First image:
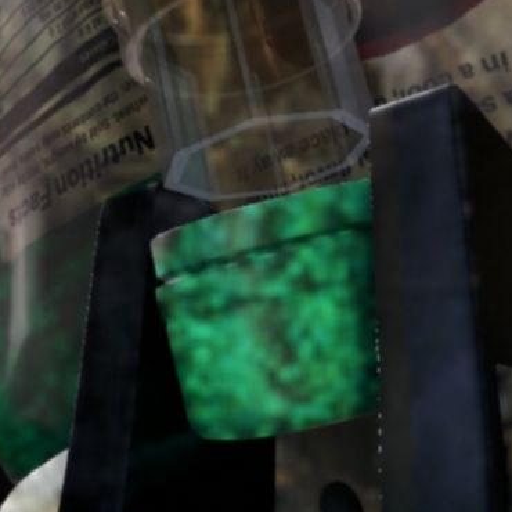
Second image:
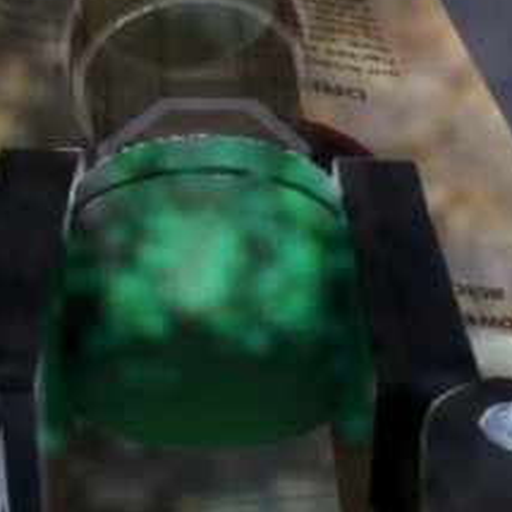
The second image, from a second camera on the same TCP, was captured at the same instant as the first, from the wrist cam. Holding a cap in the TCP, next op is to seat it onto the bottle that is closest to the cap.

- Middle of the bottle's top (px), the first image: [271, 159]
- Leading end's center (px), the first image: [284, 209]
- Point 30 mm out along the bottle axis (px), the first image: [350, 496]
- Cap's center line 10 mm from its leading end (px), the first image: [311, 318]
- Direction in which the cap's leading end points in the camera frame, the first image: [-0.24, -0.96, 0.15]
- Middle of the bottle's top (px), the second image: [201, 179]
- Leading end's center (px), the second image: [207, 218]
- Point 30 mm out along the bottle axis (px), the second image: [233, 451]
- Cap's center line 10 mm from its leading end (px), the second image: [206, 316]
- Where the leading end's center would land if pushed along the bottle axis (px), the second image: [203, 180]
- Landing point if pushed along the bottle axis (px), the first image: [272, 159]

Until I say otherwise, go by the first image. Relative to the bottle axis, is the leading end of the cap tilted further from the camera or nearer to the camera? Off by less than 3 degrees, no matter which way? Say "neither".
Nearer

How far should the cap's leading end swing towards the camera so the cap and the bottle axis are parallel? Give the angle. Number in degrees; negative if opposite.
-12

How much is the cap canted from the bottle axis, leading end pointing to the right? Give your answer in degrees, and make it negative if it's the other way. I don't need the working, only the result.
-1

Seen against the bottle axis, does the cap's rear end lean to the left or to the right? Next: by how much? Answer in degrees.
1 degree right

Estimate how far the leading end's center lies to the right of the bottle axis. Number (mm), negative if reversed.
0

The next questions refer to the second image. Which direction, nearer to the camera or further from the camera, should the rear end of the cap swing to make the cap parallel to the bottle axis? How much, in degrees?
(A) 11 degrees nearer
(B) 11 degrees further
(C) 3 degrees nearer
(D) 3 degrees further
A

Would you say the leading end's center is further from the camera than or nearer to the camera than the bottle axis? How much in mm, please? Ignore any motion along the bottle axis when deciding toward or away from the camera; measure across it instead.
0 mm

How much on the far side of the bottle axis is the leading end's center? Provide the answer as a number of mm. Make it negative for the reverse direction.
0
